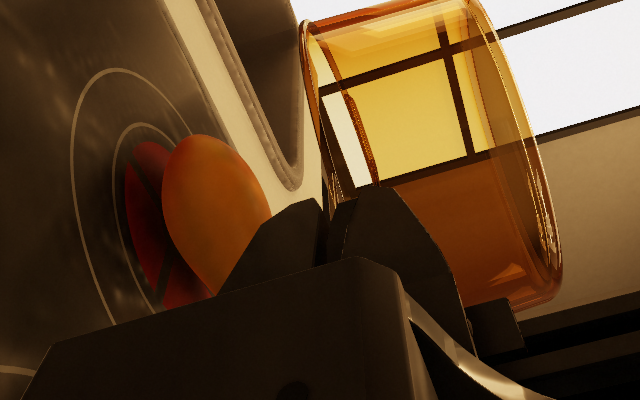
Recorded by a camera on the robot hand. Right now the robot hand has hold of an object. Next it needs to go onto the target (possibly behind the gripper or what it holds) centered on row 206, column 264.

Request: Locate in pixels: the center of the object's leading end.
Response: (357, 186)
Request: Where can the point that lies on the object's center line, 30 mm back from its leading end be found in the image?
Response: (475, 150)
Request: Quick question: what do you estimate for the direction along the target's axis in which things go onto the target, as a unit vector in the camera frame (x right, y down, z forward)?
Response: [-0.95, 0.27, 0.17]
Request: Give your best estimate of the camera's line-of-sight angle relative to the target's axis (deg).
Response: 75°
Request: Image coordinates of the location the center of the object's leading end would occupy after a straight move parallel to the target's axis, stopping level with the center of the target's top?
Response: (265, 213)
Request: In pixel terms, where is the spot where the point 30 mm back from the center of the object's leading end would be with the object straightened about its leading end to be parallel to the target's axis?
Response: (476, 152)
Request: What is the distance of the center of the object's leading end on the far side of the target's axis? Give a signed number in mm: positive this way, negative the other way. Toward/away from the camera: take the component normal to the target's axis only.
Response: -1.6
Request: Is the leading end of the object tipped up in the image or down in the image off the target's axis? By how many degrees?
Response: down, 1°
